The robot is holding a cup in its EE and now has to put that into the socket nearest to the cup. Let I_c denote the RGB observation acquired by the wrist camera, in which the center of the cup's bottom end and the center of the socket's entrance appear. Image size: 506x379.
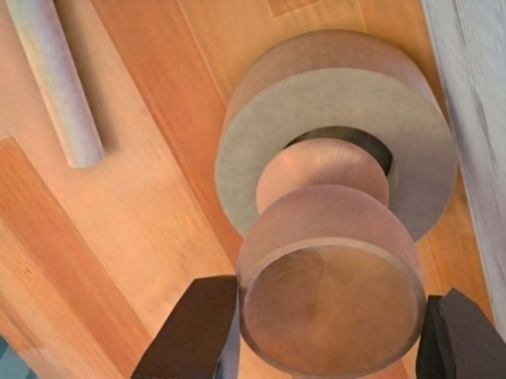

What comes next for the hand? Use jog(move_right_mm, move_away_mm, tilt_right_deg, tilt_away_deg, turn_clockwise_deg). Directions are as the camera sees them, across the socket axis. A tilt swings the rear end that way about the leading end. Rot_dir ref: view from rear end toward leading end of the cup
jog(4.4, 2.4, 0, 4, 0)
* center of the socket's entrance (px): [333, 182]
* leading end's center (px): [321, 194]
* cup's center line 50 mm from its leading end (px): [328, 294]
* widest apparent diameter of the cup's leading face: 130 px
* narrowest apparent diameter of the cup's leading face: 111 px
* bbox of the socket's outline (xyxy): [270, 125, 397, 231]
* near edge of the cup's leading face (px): [316, 136]
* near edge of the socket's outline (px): [329, 126]
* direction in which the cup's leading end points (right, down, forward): [0.07, -0.50, 0.86]
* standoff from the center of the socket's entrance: 10.7 mm
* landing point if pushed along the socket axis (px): [320, 177]
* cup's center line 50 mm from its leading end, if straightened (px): [328, 304]
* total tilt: 4°
